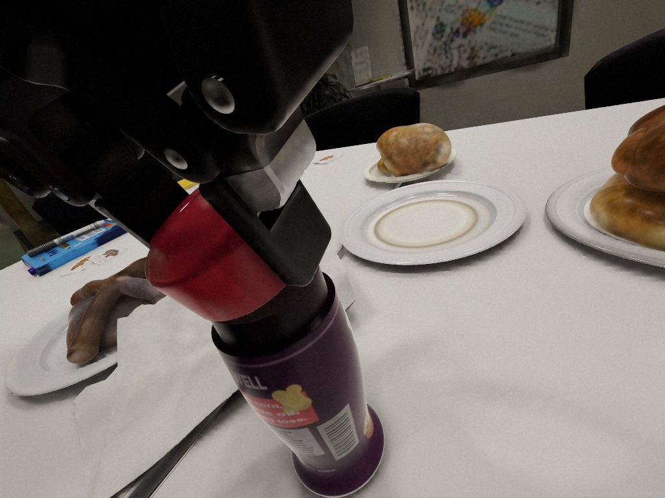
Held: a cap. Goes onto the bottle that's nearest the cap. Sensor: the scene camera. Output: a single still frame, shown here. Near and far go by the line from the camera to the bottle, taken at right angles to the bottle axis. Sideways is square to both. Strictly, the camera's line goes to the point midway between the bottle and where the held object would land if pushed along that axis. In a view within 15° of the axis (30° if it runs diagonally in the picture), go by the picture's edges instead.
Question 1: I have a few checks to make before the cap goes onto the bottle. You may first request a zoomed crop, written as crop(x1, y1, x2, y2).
crop(120, 140, 350, 370)
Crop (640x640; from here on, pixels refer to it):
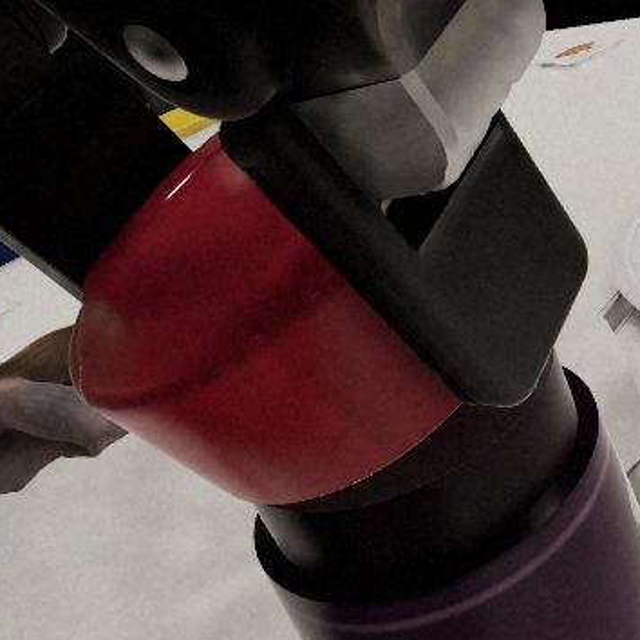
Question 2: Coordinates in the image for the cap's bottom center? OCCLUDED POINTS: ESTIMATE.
[363, 318]
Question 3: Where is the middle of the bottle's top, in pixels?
[395, 391]
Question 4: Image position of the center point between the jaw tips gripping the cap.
[378, 337]
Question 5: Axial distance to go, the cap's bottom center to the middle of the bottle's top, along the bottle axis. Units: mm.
11.0 mm
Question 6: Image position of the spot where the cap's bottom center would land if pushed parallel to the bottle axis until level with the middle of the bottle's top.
[396, 389]
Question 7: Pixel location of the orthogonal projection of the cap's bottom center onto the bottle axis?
[362, 320]
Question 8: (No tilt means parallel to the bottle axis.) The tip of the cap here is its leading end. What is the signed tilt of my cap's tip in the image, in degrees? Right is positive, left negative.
18°
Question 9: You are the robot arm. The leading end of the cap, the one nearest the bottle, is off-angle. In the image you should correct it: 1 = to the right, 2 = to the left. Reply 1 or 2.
2
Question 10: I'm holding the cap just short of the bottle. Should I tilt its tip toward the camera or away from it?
Toward the camera.
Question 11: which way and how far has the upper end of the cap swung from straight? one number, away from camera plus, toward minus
-9°
